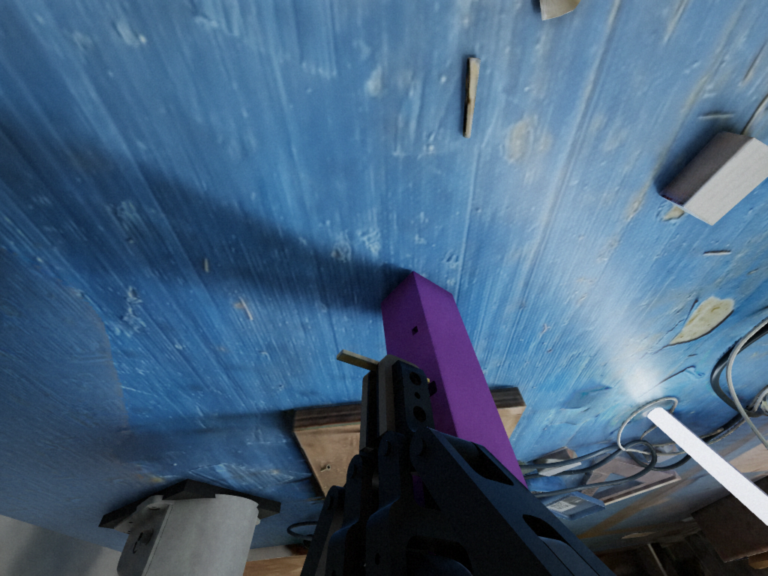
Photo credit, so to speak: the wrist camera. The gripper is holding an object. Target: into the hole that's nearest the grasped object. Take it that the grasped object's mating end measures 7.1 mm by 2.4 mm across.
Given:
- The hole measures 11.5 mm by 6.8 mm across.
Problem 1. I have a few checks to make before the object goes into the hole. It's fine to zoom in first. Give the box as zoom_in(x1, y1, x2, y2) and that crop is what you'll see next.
zoom_in(380, 330, 480, 430)
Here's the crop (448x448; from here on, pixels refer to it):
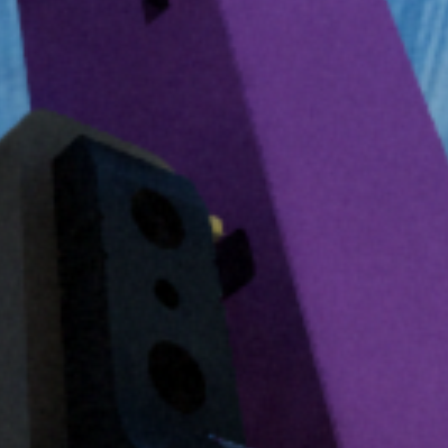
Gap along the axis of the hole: 0 mm

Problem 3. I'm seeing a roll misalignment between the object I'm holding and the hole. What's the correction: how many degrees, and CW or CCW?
9° CCW

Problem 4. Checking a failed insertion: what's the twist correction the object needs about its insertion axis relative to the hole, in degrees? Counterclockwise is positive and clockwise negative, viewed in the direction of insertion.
9°

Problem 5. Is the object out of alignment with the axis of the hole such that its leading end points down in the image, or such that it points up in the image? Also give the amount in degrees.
Up, 2°
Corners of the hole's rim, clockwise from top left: (177, 271), (244, 223), (257, 277), (187, 325)
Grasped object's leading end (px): (210, 240)

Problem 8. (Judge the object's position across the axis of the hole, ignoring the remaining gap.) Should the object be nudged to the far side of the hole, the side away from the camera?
No

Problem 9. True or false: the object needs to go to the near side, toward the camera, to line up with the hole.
True
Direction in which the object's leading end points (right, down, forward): [0.83, 0.38, 0.41]

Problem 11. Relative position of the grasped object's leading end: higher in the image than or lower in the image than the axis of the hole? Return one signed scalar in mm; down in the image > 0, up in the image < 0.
-3
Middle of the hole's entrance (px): (216, 274)
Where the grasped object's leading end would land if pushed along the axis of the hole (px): (213, 241)
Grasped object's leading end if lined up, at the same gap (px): (213, 273)

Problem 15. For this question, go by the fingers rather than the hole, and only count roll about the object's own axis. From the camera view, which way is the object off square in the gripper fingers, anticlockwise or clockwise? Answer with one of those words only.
clockwise

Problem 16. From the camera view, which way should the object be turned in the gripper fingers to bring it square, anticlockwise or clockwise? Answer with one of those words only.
anticlockwise
